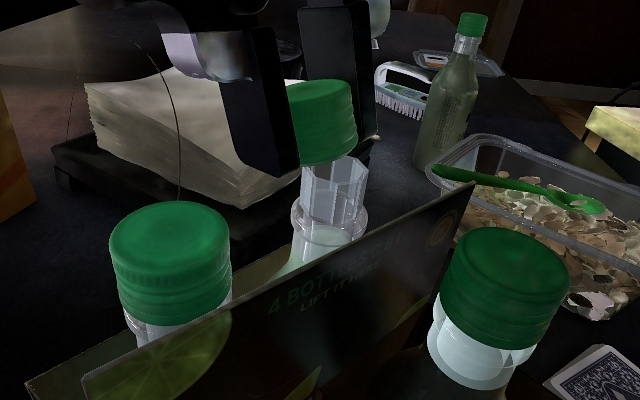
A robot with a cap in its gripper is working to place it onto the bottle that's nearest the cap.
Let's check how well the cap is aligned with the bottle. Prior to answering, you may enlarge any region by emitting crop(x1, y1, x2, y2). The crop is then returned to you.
crop(240, 40, 440, 240)
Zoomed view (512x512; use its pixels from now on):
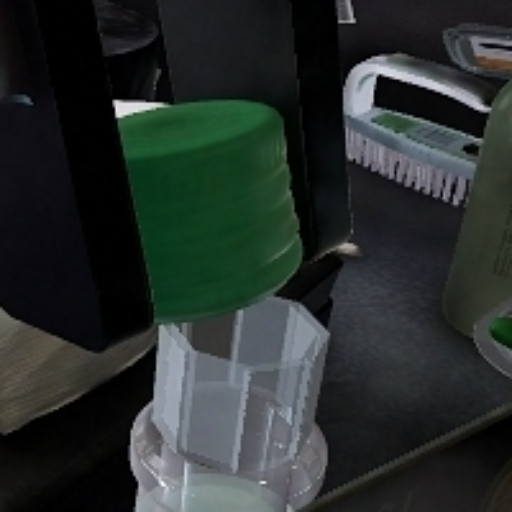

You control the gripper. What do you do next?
Tilt the cap's top 15° right and 6° toward the camera, pivoting on its bottom. Shift the cap 6.5 mm right and 1.8 mm away from the camera. Then guide it straight on.

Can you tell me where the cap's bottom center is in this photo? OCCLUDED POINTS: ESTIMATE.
[193, 283]

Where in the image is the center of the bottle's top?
[244, 327]

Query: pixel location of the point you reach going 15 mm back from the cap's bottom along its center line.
[170, 154]

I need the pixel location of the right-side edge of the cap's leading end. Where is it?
[302, 269]

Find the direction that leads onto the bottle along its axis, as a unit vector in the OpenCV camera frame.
[-0.10, 0.82, 0.56]

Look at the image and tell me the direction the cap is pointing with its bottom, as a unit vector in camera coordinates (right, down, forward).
[0.16, 0.87, 0.46]

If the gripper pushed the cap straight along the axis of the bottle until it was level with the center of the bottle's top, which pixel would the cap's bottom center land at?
[189, 328]

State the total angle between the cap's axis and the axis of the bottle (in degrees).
16°
